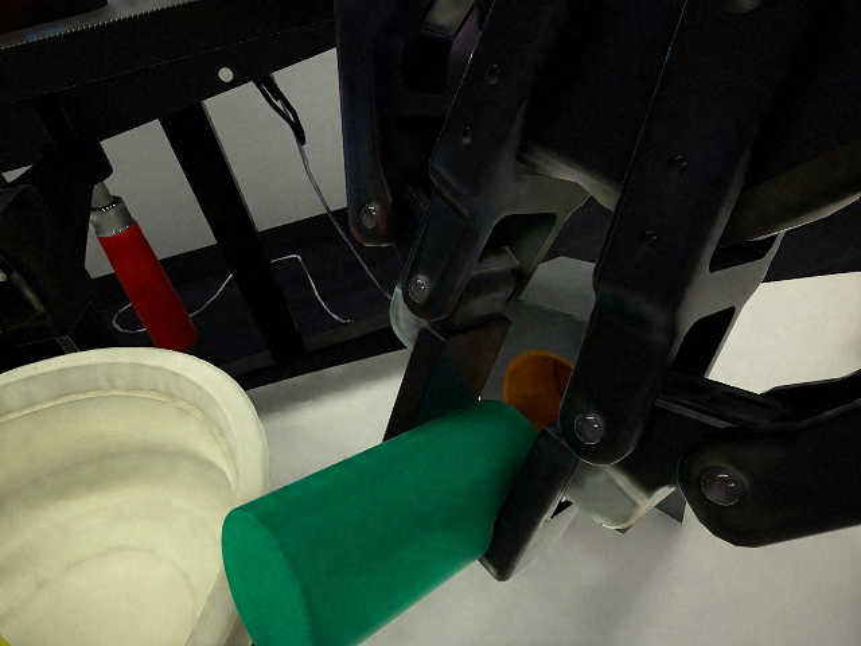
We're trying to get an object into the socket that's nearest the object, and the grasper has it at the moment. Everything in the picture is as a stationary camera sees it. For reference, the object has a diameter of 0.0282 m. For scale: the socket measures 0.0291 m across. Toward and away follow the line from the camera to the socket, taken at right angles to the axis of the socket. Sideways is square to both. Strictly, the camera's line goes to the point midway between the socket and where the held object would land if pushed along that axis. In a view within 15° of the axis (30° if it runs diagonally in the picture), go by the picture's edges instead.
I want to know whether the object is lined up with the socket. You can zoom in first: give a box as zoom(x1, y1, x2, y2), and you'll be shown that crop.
zoom(200, 116, 730, 646)
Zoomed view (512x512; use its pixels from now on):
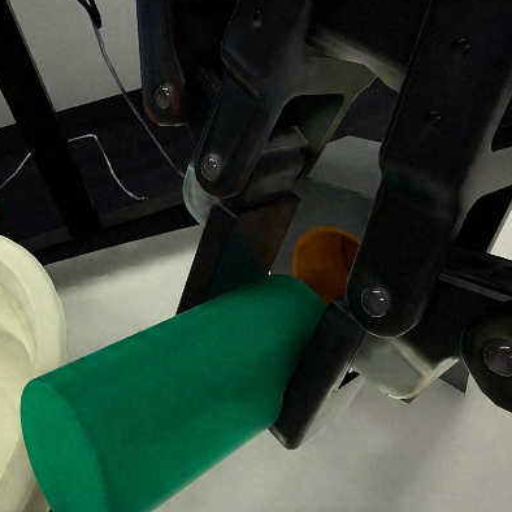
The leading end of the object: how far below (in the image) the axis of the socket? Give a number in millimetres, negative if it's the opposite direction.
3.2
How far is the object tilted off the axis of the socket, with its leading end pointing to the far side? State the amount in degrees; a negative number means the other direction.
6.8
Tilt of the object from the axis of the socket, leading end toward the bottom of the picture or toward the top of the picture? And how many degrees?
2.4° down
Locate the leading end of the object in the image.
[290, 331]
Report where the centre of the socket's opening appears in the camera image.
[339, 284]
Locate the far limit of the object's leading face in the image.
[257, 351]
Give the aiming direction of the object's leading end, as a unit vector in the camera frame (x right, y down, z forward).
[0.71, -0.20, 0.67]
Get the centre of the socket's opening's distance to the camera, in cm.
14.5 cm
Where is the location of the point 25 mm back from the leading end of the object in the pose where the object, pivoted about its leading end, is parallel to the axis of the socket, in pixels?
[209, 384]
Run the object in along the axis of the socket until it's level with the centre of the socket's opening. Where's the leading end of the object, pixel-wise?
[343, 297]
